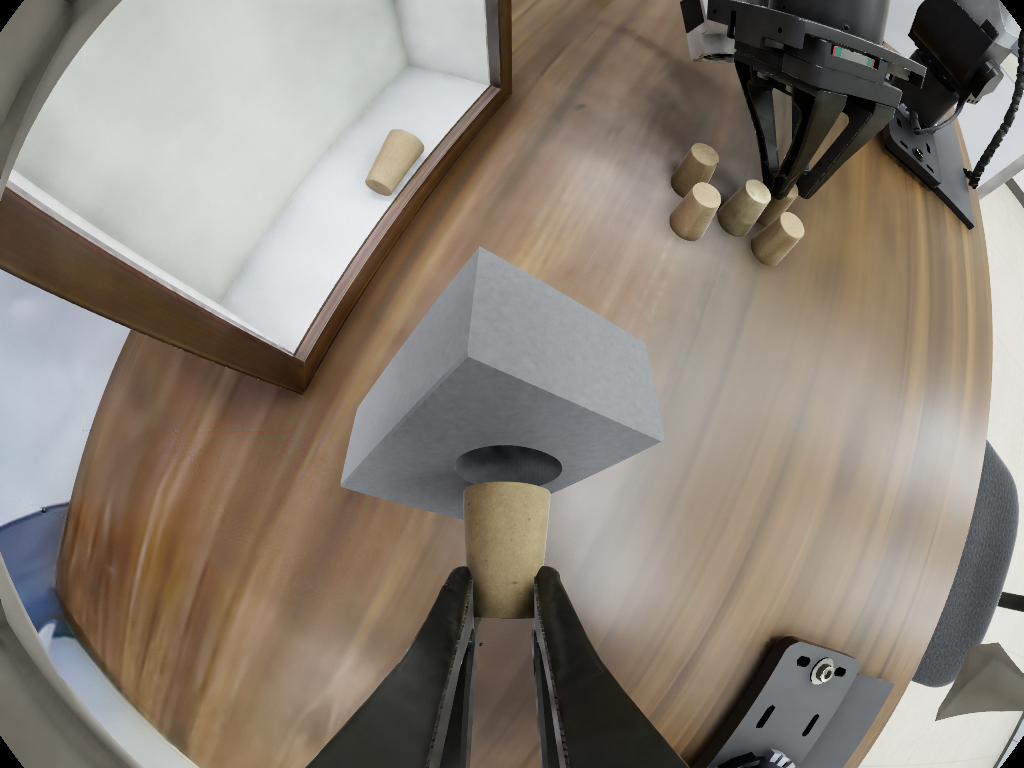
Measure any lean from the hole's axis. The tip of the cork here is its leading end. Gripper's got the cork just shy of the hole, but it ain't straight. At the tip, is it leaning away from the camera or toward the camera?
Toward

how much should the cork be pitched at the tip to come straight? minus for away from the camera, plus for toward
-6°

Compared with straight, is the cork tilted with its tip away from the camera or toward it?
It's tilted with its tip toward the camera.

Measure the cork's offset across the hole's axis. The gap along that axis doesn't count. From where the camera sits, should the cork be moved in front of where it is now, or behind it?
in front
